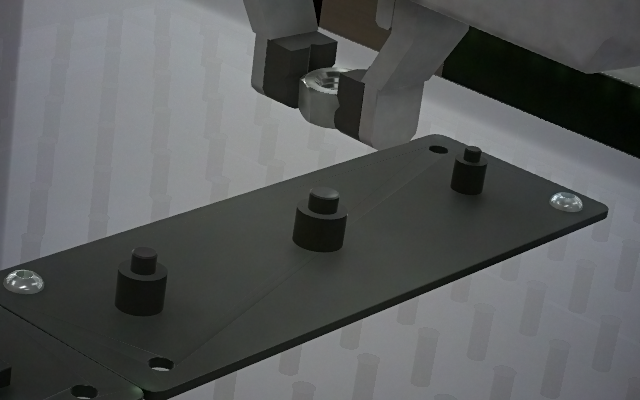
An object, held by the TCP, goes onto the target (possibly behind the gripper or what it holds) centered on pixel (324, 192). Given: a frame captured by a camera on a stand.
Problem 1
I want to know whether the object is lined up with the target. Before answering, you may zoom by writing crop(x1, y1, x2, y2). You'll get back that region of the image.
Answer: crop(240, 60, 410, 230)
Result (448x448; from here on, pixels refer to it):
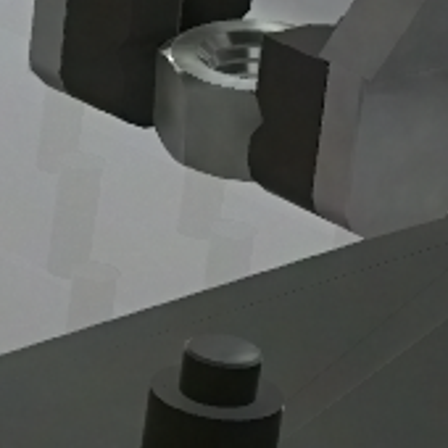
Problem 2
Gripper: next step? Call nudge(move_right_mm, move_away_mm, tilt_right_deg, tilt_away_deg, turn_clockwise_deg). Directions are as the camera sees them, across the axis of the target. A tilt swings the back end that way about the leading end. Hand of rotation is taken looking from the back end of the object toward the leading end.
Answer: nudge(0.1, 0.9, 4, 4, 0)
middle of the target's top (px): (223, 348)
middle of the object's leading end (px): (253, 145)
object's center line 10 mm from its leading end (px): (259, 56)
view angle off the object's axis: 65 deg
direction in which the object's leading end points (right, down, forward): [-0.05, 0.89, 0.45]
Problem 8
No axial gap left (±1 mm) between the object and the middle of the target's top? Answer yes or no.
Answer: no
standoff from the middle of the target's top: 23.4 mm
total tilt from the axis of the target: 6 deg
